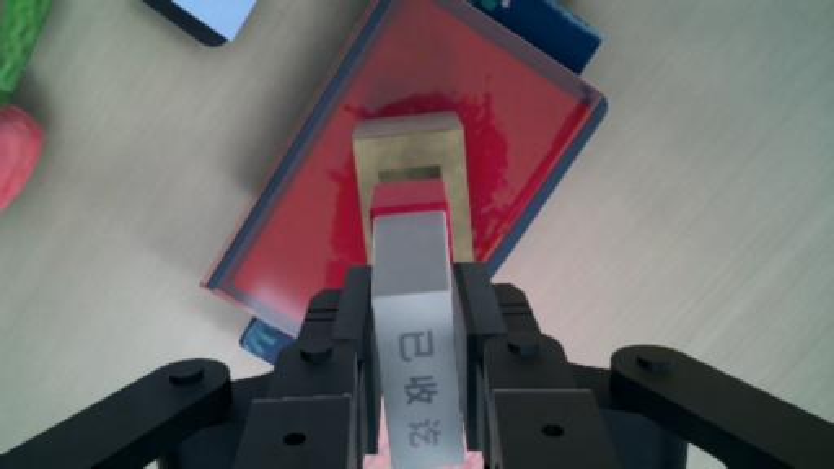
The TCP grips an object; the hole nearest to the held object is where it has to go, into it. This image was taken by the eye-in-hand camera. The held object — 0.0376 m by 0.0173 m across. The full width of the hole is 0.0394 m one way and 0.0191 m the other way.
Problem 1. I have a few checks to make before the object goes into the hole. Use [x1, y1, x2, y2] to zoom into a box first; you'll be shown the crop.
[180, 89, 560, 469]
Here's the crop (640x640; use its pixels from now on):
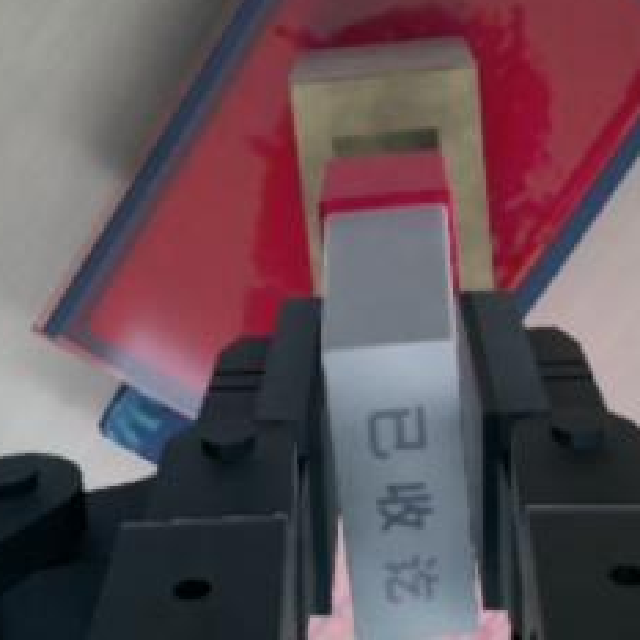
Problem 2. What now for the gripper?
Shift the object 4.2 mm to the far side. Then push it straight in.
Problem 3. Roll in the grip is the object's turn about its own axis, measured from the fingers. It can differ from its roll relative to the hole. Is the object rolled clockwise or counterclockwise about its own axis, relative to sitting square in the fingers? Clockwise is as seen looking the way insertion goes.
counterclockwise
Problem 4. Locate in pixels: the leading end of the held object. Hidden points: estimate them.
[395, 275]
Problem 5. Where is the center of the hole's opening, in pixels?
[393, 245]
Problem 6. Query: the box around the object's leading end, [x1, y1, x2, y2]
[323, 147, 462, 394]
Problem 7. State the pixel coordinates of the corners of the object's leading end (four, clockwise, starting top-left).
[323, 158], [443, 147], [462, 384], [350, 394]
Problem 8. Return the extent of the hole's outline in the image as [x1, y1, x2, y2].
[324, 126, 458, 357]
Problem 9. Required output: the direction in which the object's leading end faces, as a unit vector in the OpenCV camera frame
[-0.02, -0.33, 0.95]
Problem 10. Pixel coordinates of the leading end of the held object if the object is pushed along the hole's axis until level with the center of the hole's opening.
[392, 221]
